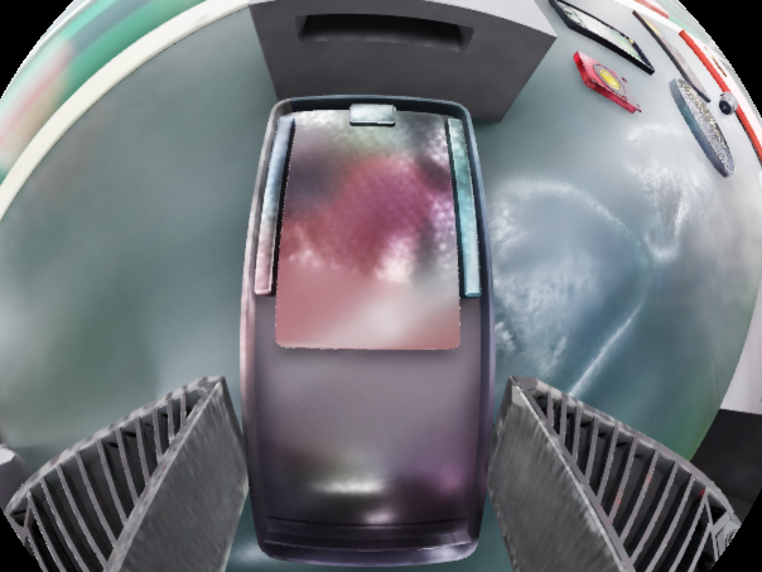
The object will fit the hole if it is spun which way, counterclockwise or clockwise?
clockwise
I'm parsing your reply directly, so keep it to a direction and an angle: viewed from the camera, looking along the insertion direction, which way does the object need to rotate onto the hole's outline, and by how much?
clockwise 2°
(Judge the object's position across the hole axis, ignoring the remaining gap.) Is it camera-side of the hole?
No.
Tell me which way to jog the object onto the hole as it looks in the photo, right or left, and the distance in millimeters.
Right, 3.3 millimeters
